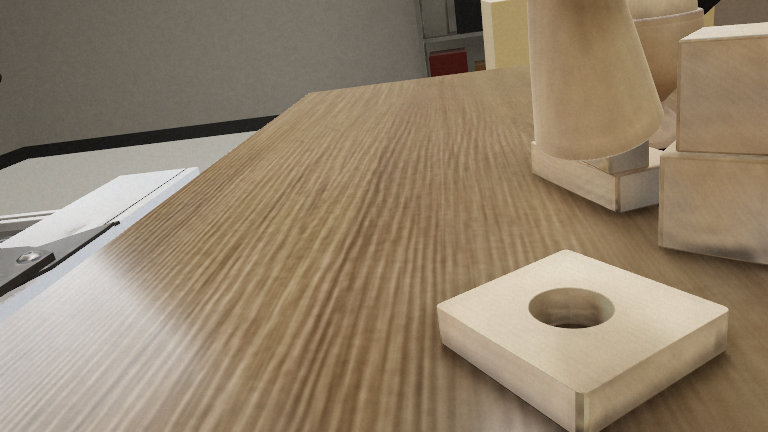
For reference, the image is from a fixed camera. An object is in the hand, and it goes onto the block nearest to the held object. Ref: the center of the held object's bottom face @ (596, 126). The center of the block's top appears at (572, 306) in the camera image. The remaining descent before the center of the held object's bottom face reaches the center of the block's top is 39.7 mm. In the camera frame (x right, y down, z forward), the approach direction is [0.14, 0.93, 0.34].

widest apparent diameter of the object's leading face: 131 px
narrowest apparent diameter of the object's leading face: 63 px
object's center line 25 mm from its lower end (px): (574, 6)
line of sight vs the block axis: 60.3°
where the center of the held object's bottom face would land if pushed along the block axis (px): (599, 302)

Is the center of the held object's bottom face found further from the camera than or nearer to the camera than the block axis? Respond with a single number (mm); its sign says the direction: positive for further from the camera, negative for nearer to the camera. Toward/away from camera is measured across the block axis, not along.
2

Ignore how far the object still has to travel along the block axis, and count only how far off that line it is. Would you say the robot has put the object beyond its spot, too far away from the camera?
Yes

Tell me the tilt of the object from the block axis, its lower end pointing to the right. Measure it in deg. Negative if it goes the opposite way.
8.4

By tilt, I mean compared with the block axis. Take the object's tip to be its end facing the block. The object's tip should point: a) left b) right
a

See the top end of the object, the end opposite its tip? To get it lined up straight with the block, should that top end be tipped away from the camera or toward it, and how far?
Away from the camera, 17.2 degrees.

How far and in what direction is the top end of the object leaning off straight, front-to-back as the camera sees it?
17.2° toward the camera
